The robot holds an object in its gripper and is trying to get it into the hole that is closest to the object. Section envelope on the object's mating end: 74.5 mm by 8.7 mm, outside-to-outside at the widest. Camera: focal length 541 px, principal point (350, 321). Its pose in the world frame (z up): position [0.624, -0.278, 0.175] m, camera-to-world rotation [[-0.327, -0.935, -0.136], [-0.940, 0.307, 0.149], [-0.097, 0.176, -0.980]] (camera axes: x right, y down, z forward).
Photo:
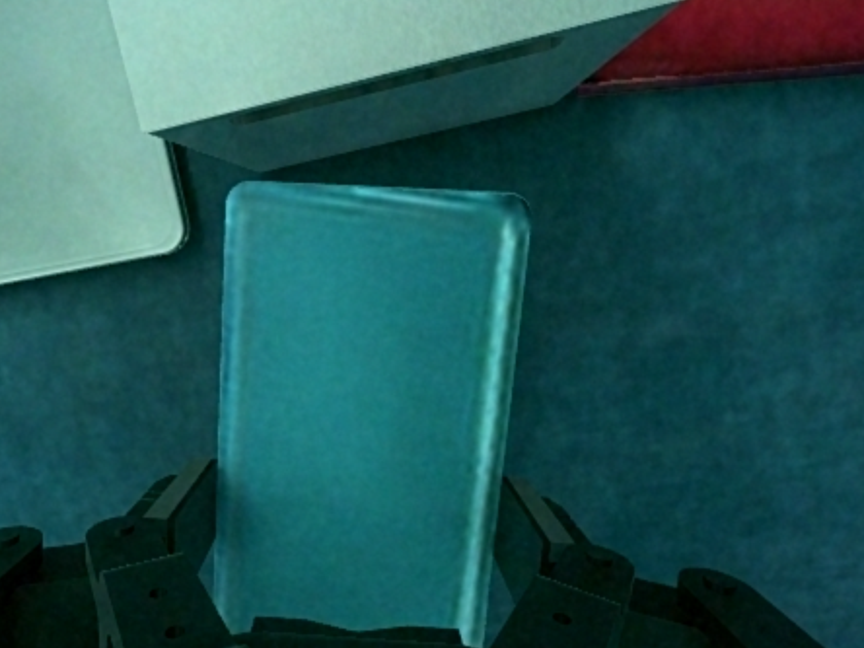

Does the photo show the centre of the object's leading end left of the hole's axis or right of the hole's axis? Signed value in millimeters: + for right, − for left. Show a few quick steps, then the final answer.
Leading end at (375, 184), hole at (390, 83)
Gap along the axis ≈ 20.7 mm
Pushed straight in, it lands at (358, 95)
Its miss has a component of 33.5 px left
Scale that way ≈ 4.4 px/mm
Offset = 33.5 / 4.4 = 7.6 mm
So: -7.6
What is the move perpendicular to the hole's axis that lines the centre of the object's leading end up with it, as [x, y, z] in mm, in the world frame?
[-1.0, -7.6, 3.8]
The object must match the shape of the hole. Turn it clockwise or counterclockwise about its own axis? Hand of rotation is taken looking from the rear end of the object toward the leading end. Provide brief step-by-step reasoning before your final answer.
Across its leading end, its midline runs from (236, 180) to (516, 188)
Matched to the hole, that would run from (239, 181) to (519, 187)
So it's rolled about 5° clockwise
So: counterclockwise
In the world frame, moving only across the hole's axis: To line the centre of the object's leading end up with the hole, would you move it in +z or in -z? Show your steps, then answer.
Move right ≈ 7.6 mm, along [-0.13, -0.99, -0.01]
Move away from the camera ≈ -3.8 mm, along [0.00, 0.01, -1.00]
z: 7.6 × -0.01 + -3.8 × -1.0 = 3.7 mm
So: +z
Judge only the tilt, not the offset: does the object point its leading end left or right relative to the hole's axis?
right
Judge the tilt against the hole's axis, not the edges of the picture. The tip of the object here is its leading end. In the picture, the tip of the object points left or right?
right
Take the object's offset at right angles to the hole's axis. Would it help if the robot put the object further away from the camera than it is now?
No
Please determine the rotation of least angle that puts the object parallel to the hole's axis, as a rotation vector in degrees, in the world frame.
[0, -1, 13]
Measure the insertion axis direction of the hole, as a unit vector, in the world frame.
[0.99, -0.13, 0.00]
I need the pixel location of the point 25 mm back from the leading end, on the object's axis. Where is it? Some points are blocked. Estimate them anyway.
(372, 288)
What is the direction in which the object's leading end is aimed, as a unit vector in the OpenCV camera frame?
[0.03, -0.99, -0.17]
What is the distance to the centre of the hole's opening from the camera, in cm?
13.3 cm
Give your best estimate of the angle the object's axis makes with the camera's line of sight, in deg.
86
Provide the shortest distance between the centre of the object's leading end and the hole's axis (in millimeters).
8.5
